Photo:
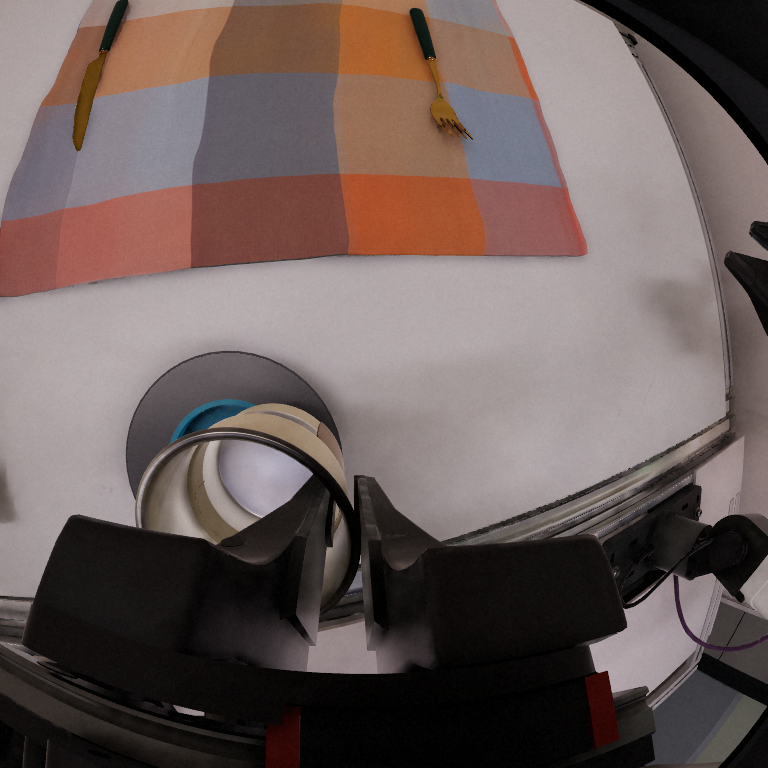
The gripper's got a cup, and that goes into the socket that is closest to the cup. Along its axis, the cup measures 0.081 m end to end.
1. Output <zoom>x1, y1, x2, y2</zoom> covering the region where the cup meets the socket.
<zoom>110, 210, 520, 620</zoom>
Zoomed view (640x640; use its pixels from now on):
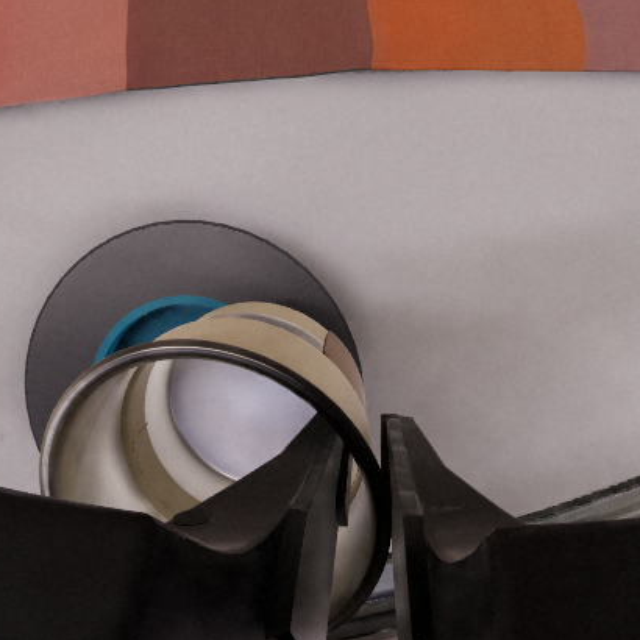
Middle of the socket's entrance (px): (189, 400)
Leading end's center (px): (261, 399)
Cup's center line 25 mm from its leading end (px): (248, 426)
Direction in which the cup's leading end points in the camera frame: [-0.11, -0.12, 0.99]
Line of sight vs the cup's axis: 21.6 deg

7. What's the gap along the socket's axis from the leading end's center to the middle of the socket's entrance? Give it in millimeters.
Can't tell exactly from nearly end-on: probably 8 to 31 mm. A look from the side would settle it.
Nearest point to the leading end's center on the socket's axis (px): (184, 410)
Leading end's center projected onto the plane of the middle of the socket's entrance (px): (260, 390)

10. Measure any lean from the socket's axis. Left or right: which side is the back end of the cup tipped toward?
Left

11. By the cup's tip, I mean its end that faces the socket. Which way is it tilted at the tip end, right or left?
right

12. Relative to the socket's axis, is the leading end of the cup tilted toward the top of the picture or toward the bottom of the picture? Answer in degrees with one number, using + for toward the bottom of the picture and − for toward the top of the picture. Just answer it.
-6.6

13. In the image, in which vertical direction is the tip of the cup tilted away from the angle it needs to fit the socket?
Up

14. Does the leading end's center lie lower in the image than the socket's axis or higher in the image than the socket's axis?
Higher
